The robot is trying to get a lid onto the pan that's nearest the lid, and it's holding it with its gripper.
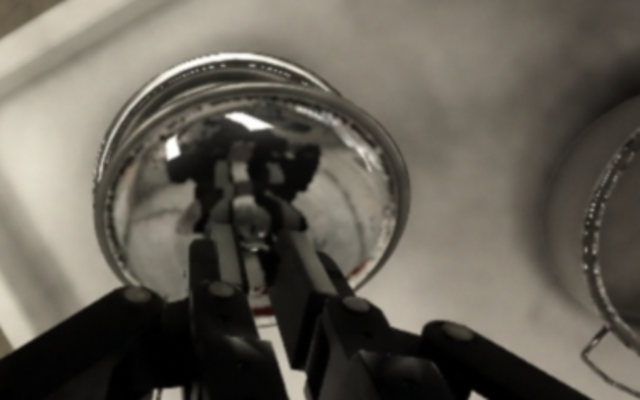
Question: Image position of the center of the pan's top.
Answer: (230, 197)

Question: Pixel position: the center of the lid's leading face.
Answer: (245, 220)

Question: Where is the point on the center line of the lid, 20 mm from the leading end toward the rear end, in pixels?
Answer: (252, 263)

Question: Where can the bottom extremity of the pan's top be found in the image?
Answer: (224, 330)

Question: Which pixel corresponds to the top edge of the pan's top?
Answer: (236, 50)

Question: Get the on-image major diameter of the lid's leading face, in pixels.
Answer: 316 px

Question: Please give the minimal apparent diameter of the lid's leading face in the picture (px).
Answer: 245 px

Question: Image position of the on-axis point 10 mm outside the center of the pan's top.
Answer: (232, 203)

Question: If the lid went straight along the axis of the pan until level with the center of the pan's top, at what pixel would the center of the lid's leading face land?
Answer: (240, 206)

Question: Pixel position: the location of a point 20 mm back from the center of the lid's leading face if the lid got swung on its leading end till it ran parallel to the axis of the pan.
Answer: (251, 237)

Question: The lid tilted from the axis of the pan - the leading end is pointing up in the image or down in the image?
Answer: up

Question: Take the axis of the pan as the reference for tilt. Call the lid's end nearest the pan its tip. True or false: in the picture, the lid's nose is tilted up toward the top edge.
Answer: True

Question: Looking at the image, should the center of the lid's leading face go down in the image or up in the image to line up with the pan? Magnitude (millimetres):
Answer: up, 3.3 mm

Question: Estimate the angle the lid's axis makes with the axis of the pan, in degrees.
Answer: 25°
